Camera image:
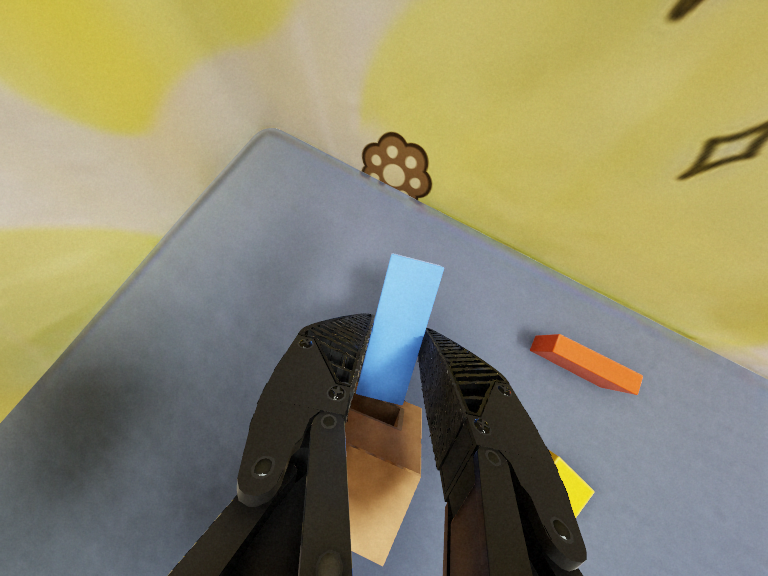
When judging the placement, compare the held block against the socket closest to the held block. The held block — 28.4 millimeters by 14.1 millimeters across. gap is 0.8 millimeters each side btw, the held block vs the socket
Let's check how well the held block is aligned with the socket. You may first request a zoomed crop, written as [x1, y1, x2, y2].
[260, 240, 520, 500]
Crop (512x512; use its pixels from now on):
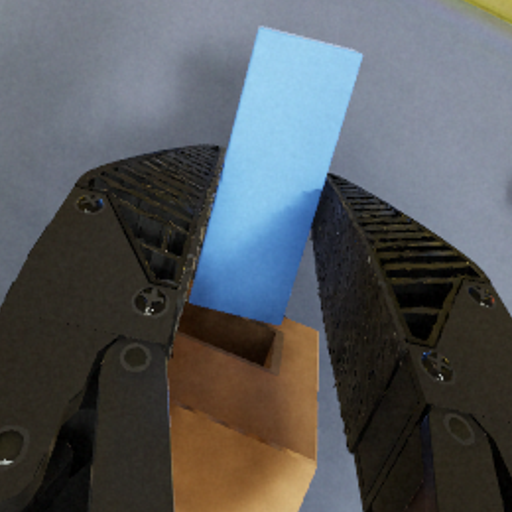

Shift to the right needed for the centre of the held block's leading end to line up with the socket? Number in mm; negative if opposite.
0.0
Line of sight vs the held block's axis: 55°
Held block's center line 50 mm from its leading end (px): (277, 151)
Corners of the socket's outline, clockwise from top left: (186, 295), (276, 332), (270, 369), (170, 327)
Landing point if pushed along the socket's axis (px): (231, 314)
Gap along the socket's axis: 5.1 mm
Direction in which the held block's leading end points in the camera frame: [-0.24, 0.95, 0.19]

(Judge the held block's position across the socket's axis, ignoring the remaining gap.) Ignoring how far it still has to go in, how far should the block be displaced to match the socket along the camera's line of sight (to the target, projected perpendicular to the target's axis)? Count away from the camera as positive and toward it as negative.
-7.4 mm
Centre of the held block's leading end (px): (235, 301)

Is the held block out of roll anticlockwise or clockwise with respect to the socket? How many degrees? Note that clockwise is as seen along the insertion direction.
Anticlockwise, 8°

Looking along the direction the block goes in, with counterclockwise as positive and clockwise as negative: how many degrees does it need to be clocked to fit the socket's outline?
-8°
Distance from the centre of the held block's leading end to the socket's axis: 7.4 mm
